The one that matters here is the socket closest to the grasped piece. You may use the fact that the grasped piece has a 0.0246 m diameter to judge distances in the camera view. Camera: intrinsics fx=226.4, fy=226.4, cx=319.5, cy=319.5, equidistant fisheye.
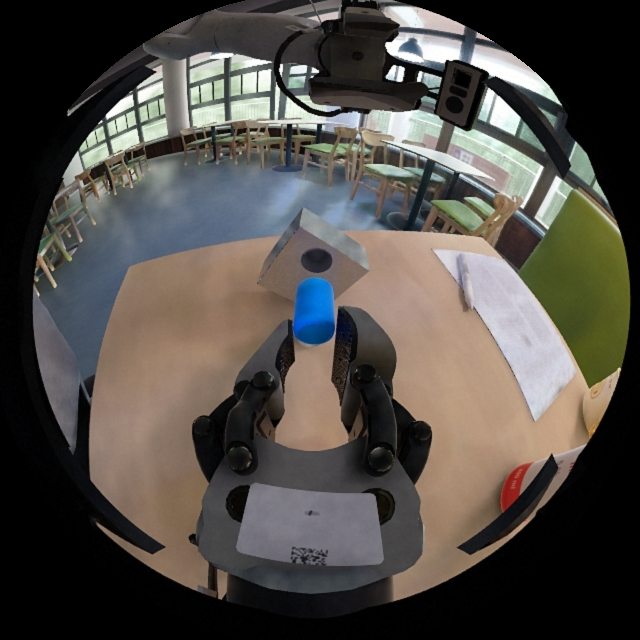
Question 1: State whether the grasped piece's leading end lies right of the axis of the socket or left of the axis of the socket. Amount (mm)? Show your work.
Leading end at (314,291), socket at (316,261)
Gap along the axis ≈ 37.9 mm
Pushed straight in, it lands at (316,257)
Its miss has a component of 0.1 px right
Scale that way ≈ 1.26 px/mm
Offset = 0.1 / 1.26 = 0.1 mm
Answer: 0.1 mm right
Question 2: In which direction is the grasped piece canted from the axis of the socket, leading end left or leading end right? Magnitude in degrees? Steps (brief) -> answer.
Leading end at (314,291)
30 mm back along its center line: (314,326)
If it were straight, that would be at (312,328)
The difference has a component of 1.1 px right
At about 1.71 px/mm, that's 1.1 / 1.71 = 0.6 mm
Its tail end leans asin(0.6 / 30) = 1° that way, so its leading end points left
Answer: 1° left
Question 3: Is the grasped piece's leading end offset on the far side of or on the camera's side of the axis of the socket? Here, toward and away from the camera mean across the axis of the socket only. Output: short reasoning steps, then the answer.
Leading end at (314,291), socket at (316,261)
Gap along the axis ≈ 37.9 mm
Pushed straight in, it lands at (316,257)
Its miss has a component of 3.4 px towards the camera
Scale that way ≈ 0.99 px/mm
Offset = 3.4 / 0.99 = 3.4 mm
Answer: camera's side
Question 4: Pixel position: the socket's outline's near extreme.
(317,248)
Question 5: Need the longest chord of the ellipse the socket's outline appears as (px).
32
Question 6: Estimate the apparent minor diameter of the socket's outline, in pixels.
25
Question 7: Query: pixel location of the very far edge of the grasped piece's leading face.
(314,304)
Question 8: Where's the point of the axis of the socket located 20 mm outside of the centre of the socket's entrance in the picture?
(315,277)
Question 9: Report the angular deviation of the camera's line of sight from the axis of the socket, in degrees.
38
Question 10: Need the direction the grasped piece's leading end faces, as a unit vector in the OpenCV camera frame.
[0.00, -0.75, 0.66]
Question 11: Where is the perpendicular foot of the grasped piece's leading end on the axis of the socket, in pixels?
(314,295)
